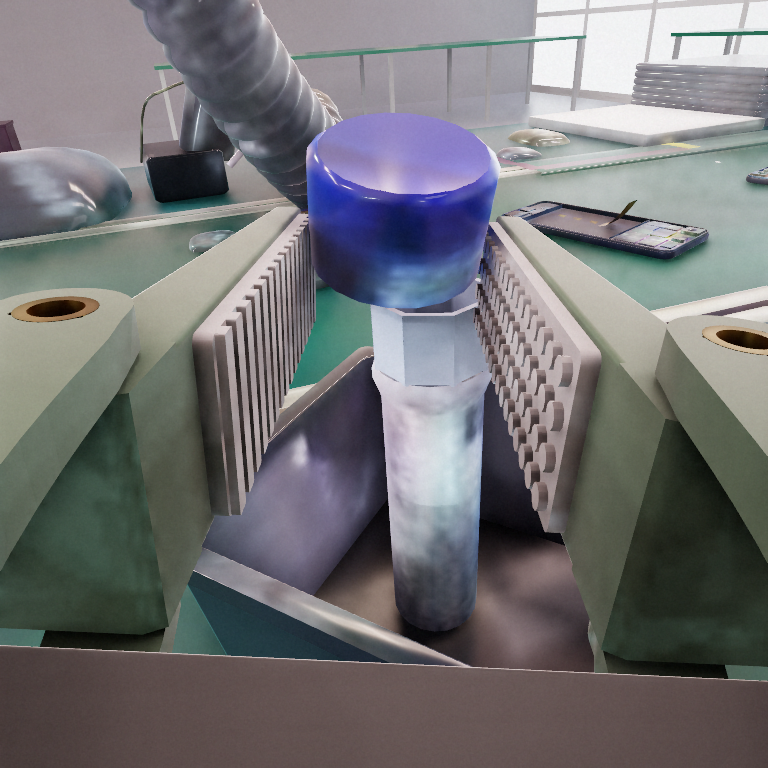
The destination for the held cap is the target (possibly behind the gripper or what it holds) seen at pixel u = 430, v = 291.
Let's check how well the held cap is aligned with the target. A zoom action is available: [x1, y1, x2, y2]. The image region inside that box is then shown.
[250, 120, 600, 470]
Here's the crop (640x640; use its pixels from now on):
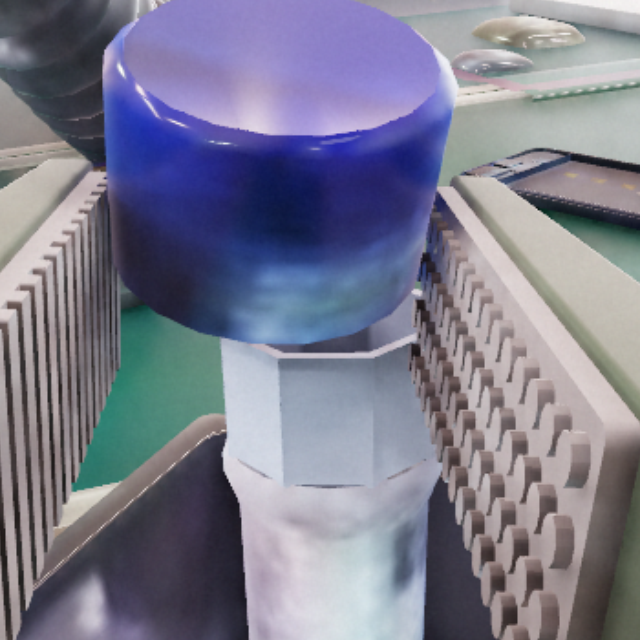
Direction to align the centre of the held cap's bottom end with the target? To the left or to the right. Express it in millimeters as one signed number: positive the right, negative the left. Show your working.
Bottom at (265, 244), target at (330, 313)
Gap along the axis ≈ 13.9 mm
Pushed straight on, it lands at (270, 359)
Its miss has a component of 60.7 px to the left
Scale that way ≈ 8.21 px/mm
Offset = 60.7 / 8.21 = 7.4 mm
=> +7.4
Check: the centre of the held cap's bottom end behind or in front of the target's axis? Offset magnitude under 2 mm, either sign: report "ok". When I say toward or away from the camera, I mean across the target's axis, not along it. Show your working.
Bottom at (265, 244), target at (330, 313)
Gap along the axis ≈ 13.9 mm
Pushed straight on, it lands at (270, 359)
Its miss has a component of 43.4 px toward the viewer
Scale that way ≈ 3.28 px/mm
Offset = 43.4 / 3.28 = 13.2 mm
=> In front
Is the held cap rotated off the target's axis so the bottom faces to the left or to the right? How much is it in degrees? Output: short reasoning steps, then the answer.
Bottom at (265, 244)
20 mm back along its center line: (280, 70)
If it were straight, that would be at (256, 51)
The difference has a component of 24.1 px to the right
At about 10.14 px/mm, that's 24.1 / 10.14 = 2.4 mm
Its upper end leans asin(2.4 / 20) = 7° that way, so its bottom points to the left
=> 7° left
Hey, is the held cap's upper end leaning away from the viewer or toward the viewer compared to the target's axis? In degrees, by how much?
16° toward
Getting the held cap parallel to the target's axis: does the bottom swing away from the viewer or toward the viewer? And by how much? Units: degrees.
16° toward
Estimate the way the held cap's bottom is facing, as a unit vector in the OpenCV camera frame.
[-0.06, 0.68, 0.73]
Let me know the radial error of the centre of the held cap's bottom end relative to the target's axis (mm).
15.2
